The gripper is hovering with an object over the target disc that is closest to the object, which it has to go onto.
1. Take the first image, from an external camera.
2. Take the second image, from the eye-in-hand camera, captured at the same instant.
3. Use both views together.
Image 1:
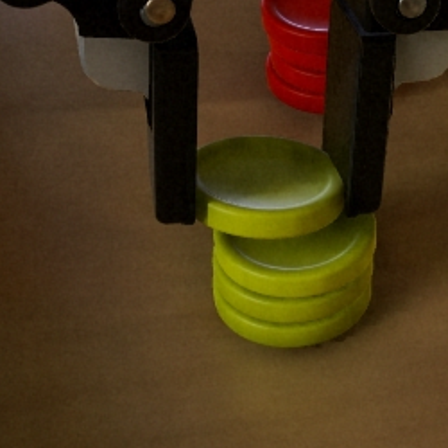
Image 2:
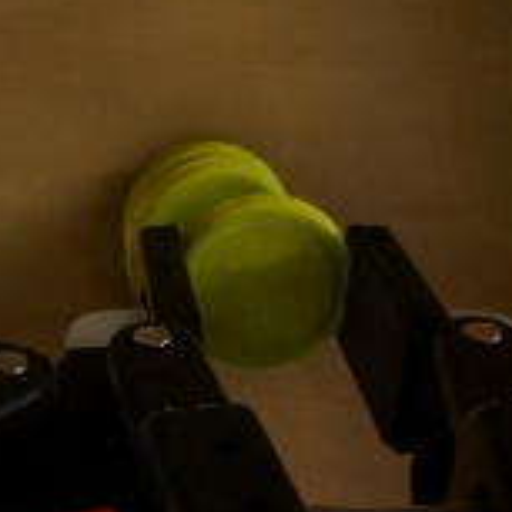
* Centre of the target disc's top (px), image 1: [294, 223]
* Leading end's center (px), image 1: [262, 197]
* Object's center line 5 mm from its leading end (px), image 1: [263, 175]
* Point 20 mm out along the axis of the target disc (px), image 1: [288, 140]
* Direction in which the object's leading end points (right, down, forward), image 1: [-0.11, 0.84, 0.53]
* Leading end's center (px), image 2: [257, 276]
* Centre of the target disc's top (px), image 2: [218, 257]
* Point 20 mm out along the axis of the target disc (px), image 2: [250, 296]
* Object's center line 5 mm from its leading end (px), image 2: [262, 290]
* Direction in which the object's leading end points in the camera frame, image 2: [-0.04, -0.48, 0.88]
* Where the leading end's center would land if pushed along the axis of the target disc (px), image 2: [248, 266]
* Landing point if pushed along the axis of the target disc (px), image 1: [265, 221]

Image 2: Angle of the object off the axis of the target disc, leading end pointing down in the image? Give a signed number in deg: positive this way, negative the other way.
-8

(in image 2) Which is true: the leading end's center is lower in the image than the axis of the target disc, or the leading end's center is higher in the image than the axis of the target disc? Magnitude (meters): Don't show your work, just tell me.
0.0020 m lower

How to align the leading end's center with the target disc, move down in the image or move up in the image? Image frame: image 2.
Up

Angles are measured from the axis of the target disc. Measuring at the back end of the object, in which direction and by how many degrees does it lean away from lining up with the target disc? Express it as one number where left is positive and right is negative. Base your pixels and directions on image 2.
+8°

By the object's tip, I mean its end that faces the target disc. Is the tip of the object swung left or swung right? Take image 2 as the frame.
It's swung right.
